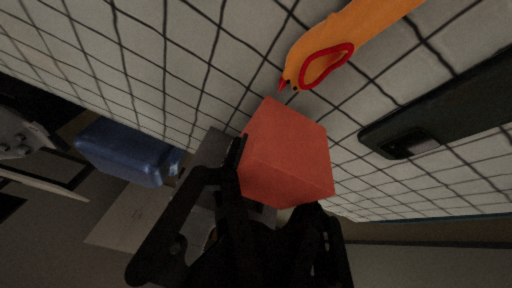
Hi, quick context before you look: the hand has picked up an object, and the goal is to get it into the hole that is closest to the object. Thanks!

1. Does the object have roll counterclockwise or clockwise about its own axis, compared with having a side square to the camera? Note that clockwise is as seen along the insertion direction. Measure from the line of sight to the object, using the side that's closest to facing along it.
counterclockwise
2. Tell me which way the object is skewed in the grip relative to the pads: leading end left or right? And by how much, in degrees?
0 deg
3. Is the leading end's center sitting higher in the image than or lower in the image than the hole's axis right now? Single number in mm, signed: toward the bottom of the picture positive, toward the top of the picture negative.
+5.0
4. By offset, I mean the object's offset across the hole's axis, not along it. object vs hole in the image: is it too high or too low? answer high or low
low
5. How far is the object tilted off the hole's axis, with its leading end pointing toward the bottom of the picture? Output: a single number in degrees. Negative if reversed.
+1
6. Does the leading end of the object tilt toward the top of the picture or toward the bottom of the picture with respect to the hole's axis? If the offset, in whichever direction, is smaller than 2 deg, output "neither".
neither
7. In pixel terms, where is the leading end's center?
(258, 169)
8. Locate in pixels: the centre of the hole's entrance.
(245, 180)
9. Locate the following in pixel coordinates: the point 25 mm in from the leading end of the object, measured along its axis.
(269, 160)
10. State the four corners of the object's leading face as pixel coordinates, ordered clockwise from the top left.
(239, 135), (285, 156), (281, 210), (220, 188)
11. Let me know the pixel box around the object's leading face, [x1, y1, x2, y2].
[220, 135, 285, 210]
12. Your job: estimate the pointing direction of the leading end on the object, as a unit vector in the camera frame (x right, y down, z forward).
[-0.44, 0.50, 0.75]
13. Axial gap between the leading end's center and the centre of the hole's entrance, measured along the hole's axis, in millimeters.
Hard to tell from this far: roughly 39 to 63 mm. A closer look would settle it.
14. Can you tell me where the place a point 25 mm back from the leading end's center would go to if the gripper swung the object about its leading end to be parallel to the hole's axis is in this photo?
(269, 161)
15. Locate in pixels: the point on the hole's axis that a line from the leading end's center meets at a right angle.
(261, 166)
